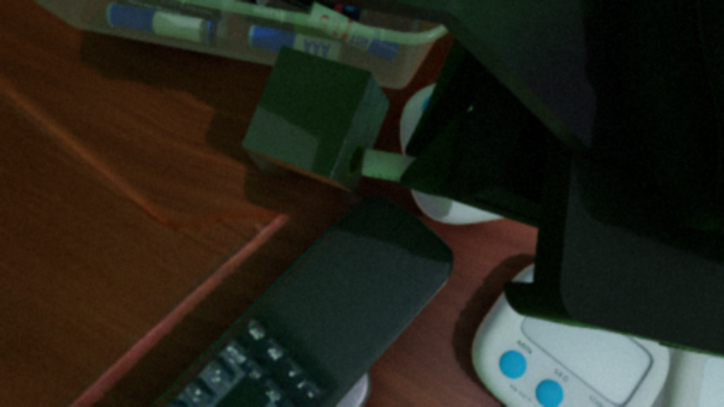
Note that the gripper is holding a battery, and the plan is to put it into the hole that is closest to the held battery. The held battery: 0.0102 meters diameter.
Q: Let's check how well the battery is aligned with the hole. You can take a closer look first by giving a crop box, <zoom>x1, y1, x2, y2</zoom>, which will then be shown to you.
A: <zoom>280, 90, 430, 240</zoom>
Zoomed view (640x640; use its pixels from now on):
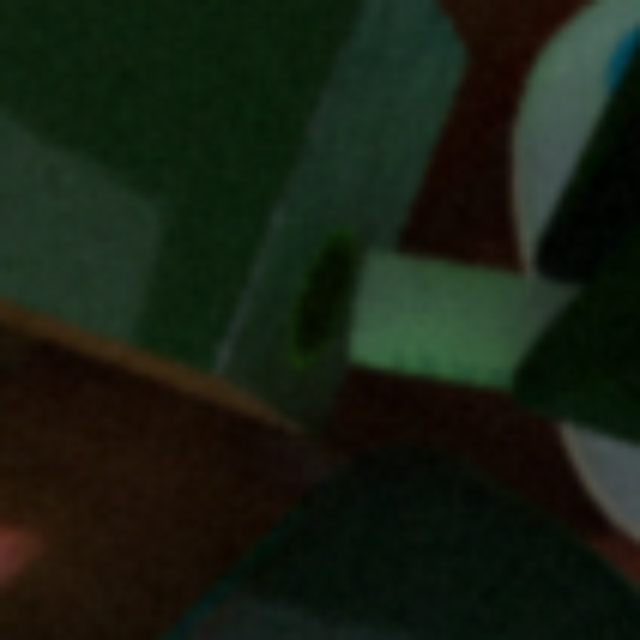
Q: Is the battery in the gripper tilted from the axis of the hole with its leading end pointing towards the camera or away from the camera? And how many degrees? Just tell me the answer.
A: 13° towards
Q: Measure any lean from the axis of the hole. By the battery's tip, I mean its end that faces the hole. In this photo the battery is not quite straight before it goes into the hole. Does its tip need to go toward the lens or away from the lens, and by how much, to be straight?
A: Away from the lens, 13°
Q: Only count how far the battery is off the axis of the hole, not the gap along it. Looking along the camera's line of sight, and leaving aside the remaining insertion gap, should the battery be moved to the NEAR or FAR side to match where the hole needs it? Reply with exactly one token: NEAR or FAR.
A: NEAR
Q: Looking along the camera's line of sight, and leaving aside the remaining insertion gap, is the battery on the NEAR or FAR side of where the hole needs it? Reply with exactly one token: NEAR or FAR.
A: FAR
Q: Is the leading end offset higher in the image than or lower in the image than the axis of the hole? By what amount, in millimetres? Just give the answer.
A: 0.4 mm higher
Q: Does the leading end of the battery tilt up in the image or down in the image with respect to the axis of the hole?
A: Down
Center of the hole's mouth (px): x=323, y=298
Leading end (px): x=355, y=305
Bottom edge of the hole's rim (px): x=302, y=359
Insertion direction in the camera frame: [-0.90, -0.34, 0.27]
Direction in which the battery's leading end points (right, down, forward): [-0.98, -0.17, 0.06]
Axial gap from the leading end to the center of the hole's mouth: 2.0 mm
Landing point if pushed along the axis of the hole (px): x=335, y=298
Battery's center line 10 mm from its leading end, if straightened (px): x=456, y=340
